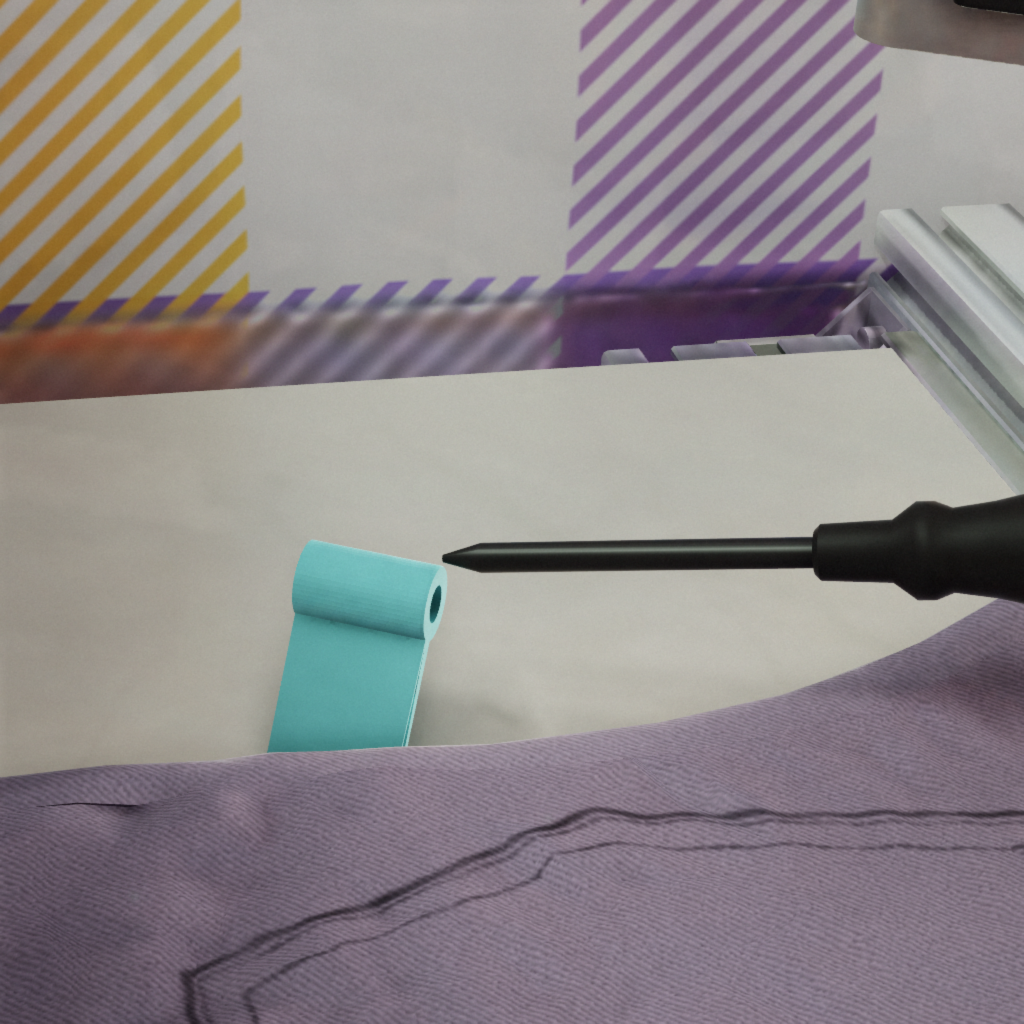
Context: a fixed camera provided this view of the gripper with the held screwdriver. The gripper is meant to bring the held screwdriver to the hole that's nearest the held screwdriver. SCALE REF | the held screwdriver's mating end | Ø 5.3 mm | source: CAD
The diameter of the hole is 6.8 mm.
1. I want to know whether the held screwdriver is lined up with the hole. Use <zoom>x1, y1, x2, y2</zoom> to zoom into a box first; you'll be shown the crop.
<zoom>350, 450, 590, 690</zoom>
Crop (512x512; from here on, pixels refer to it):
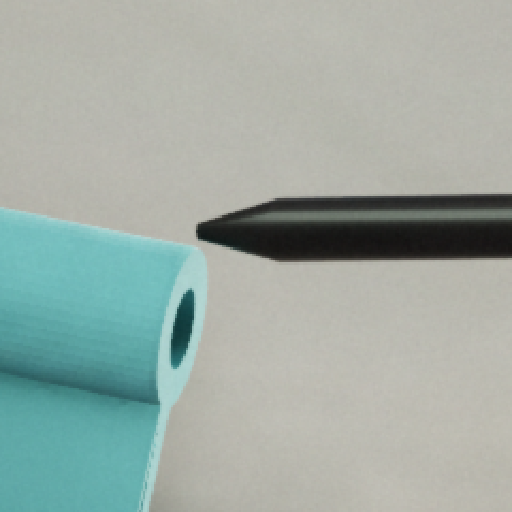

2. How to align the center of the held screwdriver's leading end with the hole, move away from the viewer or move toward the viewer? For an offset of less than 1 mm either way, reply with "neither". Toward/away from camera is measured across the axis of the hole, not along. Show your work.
Leading end at (198, 231), hole at (182, 329)
Gap along the axis ≈ 0.3 mm
Pushed straight in, it lands at (195, 230)
Its miss has a component of 7.2 px toward the viewer
Scale that way ≈ 2.88 px/mm
Offset = 7.2 / 2.88 = 2.5 mm
Answer: away

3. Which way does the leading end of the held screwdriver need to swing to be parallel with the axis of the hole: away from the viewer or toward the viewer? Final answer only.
toward

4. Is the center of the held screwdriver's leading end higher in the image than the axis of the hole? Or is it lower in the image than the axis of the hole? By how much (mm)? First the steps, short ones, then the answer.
Leading end at (198, 231), hole at (182, 329)
Gap along the axis ≈ 0.3 mm
Pushed straight in, it lands at (195, 230)
Its miss has a component of 98.9 px toward the top of the picture
Scale that way ≈ 12.1 px/mm
Offset = 98.9 / 12.1 = 8.2 mm
Answer: higher, 8.2 mm

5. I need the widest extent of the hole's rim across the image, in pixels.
83 px

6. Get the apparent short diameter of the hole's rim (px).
20 px

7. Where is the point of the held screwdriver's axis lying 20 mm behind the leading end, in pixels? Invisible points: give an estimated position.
(433, 227)

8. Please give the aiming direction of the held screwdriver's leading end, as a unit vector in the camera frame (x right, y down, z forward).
[-0.96, 0.02, 0.27]

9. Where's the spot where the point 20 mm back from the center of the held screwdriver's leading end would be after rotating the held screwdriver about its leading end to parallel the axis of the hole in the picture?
(432, 278)

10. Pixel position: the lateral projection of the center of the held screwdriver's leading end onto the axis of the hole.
(186, 329)
